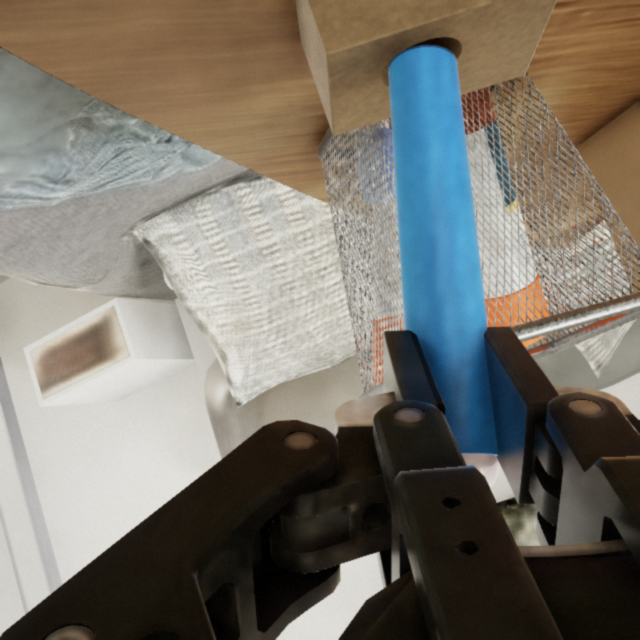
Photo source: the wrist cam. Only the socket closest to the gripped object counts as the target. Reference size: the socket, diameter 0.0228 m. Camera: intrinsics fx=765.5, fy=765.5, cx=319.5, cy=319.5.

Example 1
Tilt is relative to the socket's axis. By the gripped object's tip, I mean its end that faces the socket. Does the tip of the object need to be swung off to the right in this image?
No.

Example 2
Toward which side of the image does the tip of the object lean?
Right

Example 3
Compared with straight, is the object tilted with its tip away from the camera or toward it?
It's tilted with its tip away from the camera.

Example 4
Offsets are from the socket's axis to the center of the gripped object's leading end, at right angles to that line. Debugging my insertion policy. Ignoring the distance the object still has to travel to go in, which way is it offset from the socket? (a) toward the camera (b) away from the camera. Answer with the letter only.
a
